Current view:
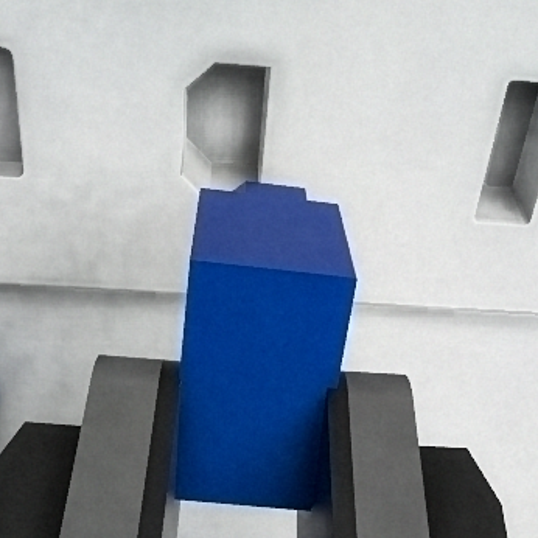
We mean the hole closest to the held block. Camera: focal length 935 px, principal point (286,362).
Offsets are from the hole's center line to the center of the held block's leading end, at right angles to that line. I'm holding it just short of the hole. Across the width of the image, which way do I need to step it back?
To the left.
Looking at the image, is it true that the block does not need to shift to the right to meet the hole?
Yes
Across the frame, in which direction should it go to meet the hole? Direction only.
left
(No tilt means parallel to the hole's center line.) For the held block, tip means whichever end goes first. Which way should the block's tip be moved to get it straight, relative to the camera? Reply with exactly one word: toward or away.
toward
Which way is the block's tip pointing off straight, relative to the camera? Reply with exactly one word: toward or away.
away
